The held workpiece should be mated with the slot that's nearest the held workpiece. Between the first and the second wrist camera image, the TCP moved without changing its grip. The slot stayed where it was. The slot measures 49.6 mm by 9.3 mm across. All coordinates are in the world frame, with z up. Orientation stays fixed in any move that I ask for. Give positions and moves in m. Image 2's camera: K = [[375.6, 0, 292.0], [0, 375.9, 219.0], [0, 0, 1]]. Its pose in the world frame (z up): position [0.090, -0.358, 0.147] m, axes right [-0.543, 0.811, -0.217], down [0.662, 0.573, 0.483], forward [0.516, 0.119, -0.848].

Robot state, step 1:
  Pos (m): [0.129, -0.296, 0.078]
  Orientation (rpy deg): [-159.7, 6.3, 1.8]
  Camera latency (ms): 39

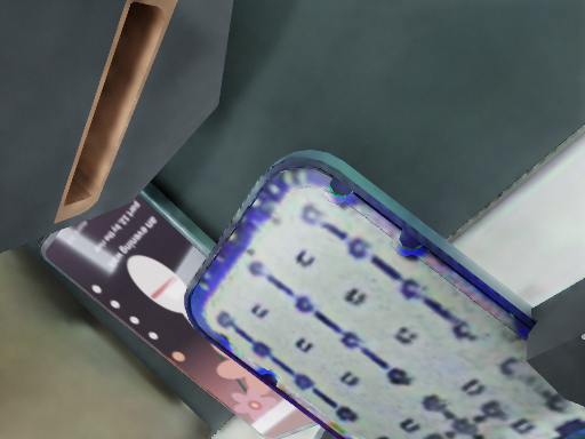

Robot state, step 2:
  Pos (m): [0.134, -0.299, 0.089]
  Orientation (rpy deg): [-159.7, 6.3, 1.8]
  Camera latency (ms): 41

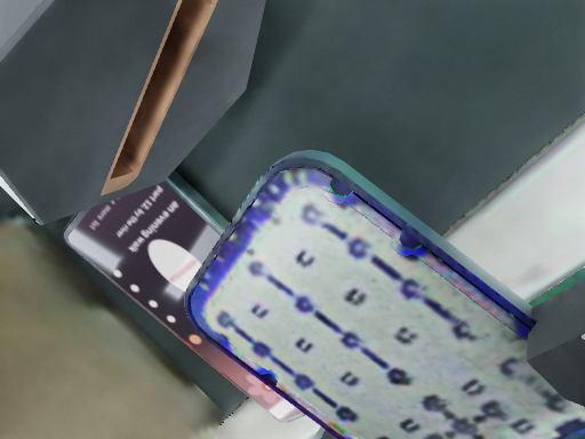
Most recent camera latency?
41 ms
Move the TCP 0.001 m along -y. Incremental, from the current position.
[0.000, -0.001, 0.000]
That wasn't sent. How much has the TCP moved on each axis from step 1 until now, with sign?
[0.005, -0.003, 0.011]
